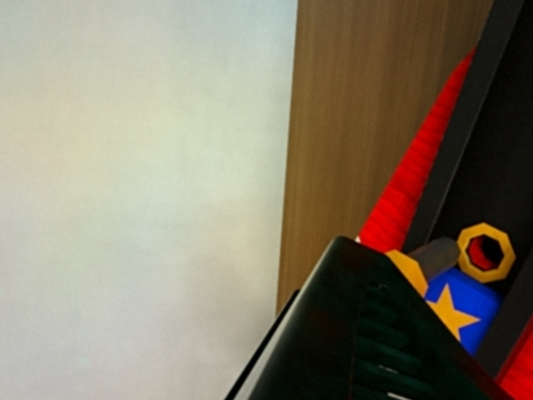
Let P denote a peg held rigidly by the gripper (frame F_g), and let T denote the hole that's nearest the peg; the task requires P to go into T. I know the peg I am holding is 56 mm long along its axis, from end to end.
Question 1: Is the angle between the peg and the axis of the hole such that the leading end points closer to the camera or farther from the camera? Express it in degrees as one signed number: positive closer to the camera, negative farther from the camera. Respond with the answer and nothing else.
-1
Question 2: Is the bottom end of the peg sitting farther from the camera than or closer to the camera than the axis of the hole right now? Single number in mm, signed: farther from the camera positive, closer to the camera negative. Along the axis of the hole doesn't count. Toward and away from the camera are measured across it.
4.6
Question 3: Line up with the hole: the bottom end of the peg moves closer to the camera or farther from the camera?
Closer
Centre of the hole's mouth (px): (482, 253)
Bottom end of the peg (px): (449, 249)
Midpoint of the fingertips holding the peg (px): (338, 275)
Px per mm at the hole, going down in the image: 3.2
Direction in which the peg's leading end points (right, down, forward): [0.73, -0.24, 0.64]
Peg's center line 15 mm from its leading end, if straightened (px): (421, 257)
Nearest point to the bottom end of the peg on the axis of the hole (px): (467, 258)
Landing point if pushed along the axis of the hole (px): (464, 244)
